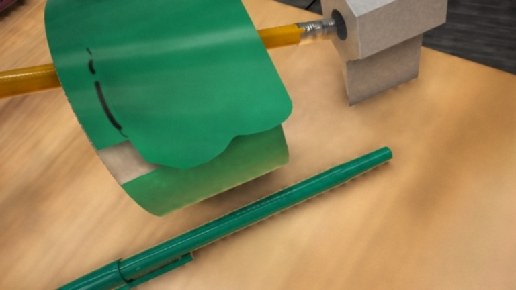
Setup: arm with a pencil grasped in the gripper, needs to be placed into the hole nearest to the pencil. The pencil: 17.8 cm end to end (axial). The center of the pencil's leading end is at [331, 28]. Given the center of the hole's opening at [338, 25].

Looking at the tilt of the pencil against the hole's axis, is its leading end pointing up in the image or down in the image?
Down
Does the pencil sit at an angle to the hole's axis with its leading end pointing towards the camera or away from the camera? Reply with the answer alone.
Away
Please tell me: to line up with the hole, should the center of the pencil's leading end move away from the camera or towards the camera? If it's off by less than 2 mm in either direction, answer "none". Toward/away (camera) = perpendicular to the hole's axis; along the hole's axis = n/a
none
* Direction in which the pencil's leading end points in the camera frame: [0.92, -0.25, 0.30]
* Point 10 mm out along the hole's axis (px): [315, 35]
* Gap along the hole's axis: 3.6 mm
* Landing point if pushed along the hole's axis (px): [339, 25]
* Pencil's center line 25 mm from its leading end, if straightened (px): [270, 54]
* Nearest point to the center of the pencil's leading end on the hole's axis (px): [330, 28]
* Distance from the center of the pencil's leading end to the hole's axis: 0.8 mm
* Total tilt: 17 degrees
